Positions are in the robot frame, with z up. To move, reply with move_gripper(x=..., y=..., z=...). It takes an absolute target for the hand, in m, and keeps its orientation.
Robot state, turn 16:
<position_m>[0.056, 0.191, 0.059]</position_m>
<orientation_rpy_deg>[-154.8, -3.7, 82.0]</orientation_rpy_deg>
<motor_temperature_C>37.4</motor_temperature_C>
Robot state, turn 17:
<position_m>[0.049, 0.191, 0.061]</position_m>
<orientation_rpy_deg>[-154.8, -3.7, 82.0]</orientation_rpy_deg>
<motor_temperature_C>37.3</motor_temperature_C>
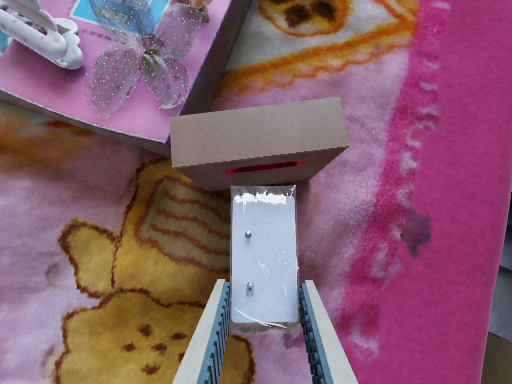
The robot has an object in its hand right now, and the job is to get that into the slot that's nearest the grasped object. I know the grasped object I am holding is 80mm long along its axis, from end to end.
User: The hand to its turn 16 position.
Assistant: move_gripper(x=0.056, y=0.191, z=0.059)

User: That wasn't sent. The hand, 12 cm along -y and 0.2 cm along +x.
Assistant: move_gripper(x=0.051, y=0.071, z=0.061)

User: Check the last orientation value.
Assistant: [-154.8, -3.7, 82.0]
